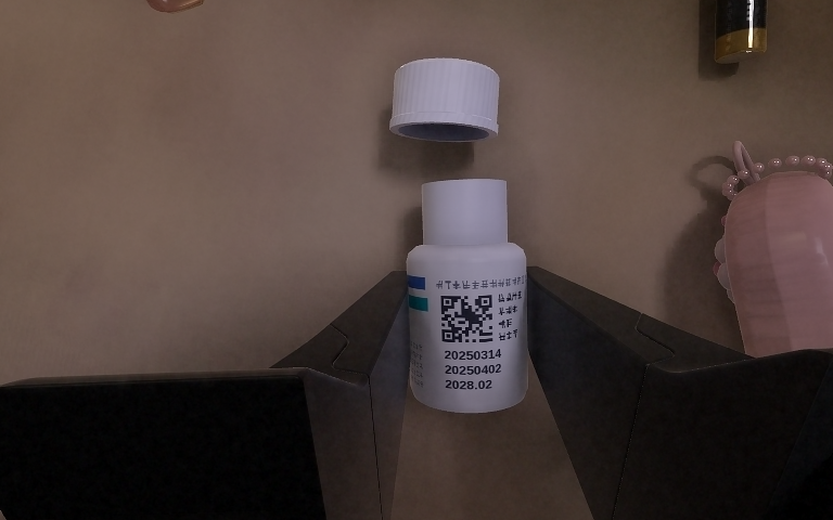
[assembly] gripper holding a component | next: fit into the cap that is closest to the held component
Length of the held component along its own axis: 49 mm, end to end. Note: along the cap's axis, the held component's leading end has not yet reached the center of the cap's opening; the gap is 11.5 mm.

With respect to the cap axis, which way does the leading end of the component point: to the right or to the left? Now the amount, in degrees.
Left, 5.2°
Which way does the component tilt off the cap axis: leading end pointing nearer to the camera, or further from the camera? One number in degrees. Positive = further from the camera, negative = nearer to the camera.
+1.5
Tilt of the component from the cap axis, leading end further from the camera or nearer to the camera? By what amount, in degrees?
Further, 1.5°
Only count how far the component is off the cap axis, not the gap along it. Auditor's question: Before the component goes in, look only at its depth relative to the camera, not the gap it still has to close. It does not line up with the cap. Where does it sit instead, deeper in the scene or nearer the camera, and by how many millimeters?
Nearer the camera, 3 mm
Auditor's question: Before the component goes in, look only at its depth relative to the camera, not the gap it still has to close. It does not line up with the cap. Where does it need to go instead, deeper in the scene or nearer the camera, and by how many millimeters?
Deeper in the scene, 3 mm
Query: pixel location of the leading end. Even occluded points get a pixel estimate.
(463, 183)
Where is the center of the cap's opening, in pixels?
(443, 133)
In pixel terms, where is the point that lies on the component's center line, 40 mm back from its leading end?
(467, 358)
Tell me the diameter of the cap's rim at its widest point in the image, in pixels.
92 px
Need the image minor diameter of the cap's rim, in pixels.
17 px
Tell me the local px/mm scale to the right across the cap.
4.3
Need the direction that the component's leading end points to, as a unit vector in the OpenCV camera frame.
[-0.03, -1.00, -0.07]
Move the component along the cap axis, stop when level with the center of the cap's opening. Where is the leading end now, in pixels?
(467, 131)
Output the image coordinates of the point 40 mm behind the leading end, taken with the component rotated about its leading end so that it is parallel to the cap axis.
(452, 356)
